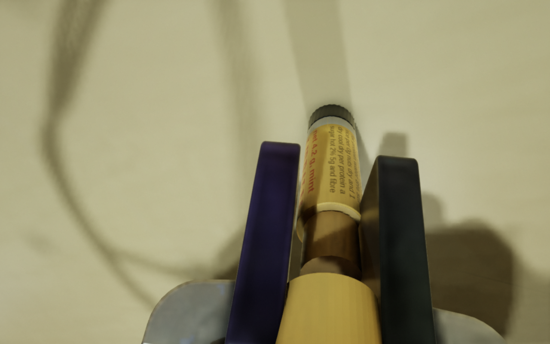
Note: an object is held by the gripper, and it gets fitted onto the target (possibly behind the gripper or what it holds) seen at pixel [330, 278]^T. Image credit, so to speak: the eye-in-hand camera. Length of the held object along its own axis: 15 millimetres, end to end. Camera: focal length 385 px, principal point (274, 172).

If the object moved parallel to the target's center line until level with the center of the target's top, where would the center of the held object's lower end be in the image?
(327, 252)
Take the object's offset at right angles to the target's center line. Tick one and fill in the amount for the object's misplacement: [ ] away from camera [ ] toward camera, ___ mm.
Toward camera, 6.5 mm
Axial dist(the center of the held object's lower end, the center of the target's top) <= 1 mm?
No
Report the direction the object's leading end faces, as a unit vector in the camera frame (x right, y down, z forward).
[0.13, -0.58, 0.80]
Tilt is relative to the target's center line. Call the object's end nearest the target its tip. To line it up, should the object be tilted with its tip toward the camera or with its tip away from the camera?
Tilt it 3.2° with its tip away from the camera.
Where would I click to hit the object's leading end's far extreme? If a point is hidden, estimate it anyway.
(327, 332)
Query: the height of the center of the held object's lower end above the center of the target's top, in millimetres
11.0
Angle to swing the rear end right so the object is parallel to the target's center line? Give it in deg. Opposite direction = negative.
0.4
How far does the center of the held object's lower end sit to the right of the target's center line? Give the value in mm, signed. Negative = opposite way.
-0.5
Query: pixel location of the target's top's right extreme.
(362, 279)
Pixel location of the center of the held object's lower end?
(327, 304)
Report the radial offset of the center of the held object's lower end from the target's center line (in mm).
6.5
